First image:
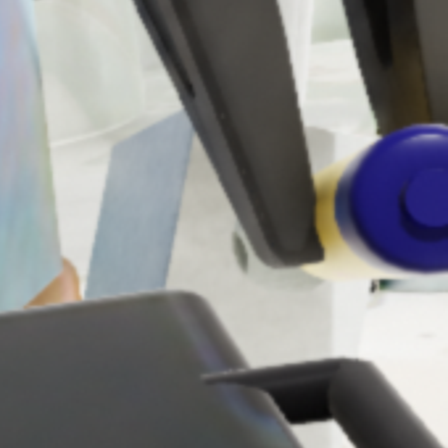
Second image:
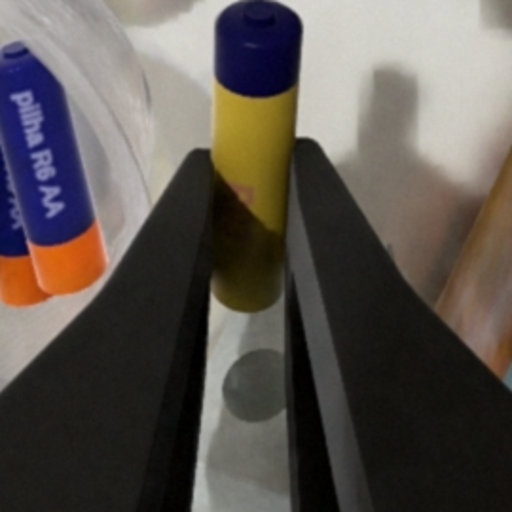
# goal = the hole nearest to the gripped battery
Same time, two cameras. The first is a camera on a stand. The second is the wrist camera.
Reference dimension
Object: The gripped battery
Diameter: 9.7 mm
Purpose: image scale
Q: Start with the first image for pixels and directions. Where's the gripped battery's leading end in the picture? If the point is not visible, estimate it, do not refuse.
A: (339, 225)
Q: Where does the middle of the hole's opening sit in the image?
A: (286, 241)
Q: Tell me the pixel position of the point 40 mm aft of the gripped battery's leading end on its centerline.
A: (429, 200)
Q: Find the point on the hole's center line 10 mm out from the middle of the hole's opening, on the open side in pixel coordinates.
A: (328, 231)
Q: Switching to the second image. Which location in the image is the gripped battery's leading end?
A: (247, 283)
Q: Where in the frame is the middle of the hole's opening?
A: (259, 384)
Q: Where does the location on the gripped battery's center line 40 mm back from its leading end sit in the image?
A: (258, 25)
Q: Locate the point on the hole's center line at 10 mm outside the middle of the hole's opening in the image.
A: (242, 336)
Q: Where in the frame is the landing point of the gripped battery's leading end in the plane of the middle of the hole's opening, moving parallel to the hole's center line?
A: (280, 382)
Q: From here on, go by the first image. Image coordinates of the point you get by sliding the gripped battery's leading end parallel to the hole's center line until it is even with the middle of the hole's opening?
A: (255, 245)
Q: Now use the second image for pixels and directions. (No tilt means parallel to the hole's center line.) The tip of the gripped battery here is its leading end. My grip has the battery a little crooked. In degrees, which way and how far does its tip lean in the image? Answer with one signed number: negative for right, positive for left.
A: 15°
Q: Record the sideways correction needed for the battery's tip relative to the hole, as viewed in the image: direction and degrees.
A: Right, 15°
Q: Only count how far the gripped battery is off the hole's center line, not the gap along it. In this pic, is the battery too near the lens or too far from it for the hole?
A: Too near
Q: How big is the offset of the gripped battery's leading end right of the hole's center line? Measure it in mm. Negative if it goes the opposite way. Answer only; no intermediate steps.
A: +2.9
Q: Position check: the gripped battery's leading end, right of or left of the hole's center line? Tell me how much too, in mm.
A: Right, 2.9 mm
